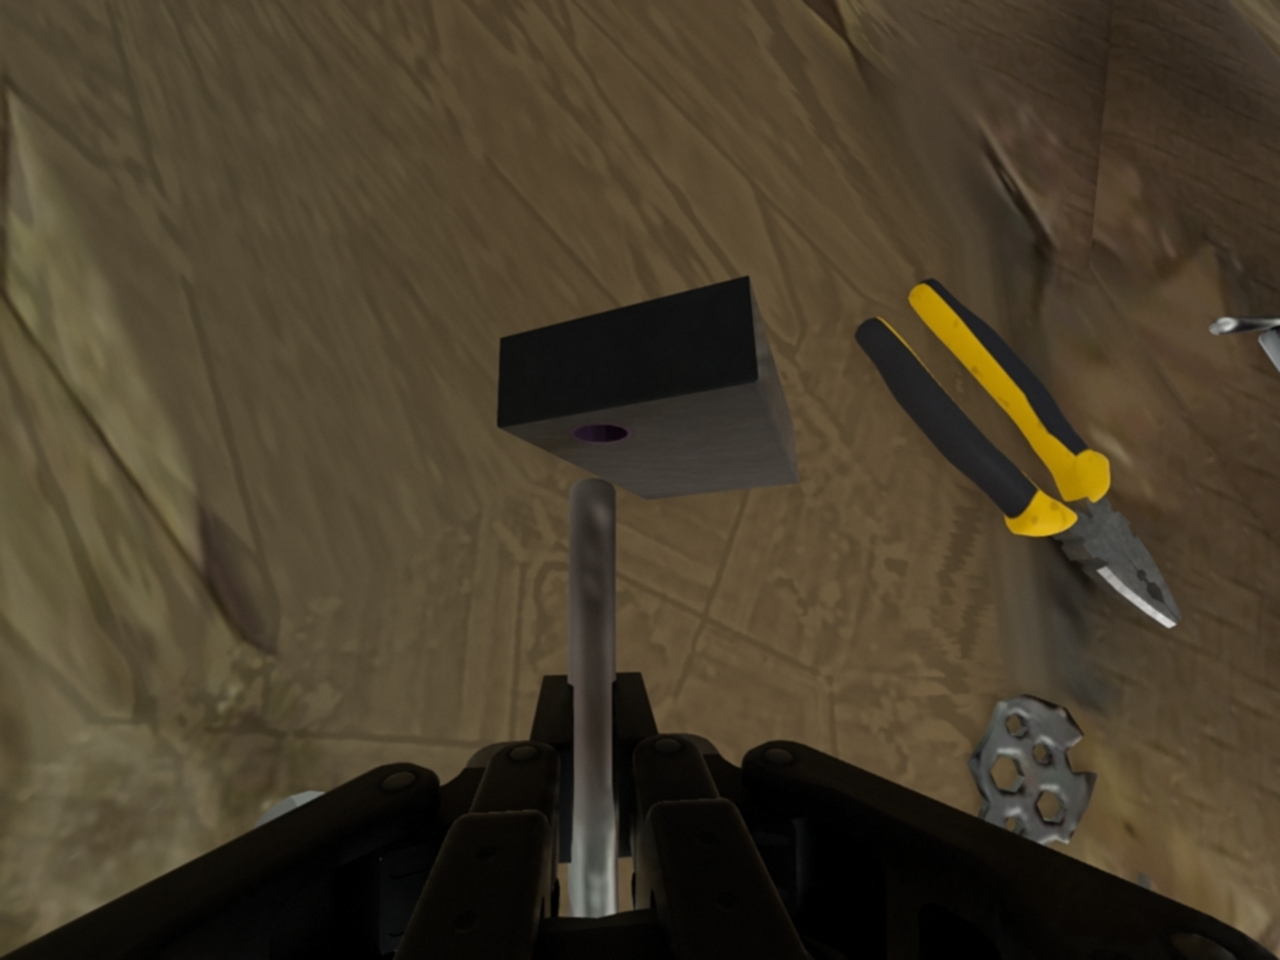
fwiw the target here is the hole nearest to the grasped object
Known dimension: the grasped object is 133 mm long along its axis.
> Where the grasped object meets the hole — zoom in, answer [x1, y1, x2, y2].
[440, 390, 750, 700]
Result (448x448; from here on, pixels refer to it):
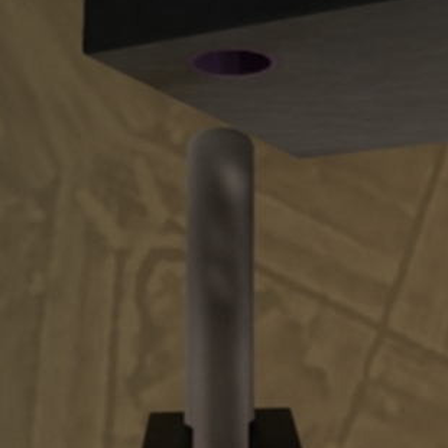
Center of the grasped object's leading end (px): [220, 126]
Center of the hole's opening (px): [232, 63]
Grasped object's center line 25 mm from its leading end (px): [220, 266]
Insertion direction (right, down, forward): [-0.03, -0.97, 0.23]
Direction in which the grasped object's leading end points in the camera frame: [-0.02, -0.99, 0.12]
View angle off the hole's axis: 71°

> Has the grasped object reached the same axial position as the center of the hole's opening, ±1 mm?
No
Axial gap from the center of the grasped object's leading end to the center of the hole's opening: 11.1 mm
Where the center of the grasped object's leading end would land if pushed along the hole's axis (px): [219, 68]

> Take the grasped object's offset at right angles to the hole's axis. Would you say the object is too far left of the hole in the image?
Yes

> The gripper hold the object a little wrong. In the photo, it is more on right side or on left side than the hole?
Left side

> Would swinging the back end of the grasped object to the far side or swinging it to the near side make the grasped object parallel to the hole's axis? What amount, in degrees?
Near side, 7°

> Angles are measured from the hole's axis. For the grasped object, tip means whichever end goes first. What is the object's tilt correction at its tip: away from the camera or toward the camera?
The tip needs 7° away from the camera.

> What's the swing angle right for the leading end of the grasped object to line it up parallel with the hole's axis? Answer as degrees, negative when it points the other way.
0

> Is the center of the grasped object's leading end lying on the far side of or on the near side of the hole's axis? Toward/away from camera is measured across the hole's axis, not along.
Far side
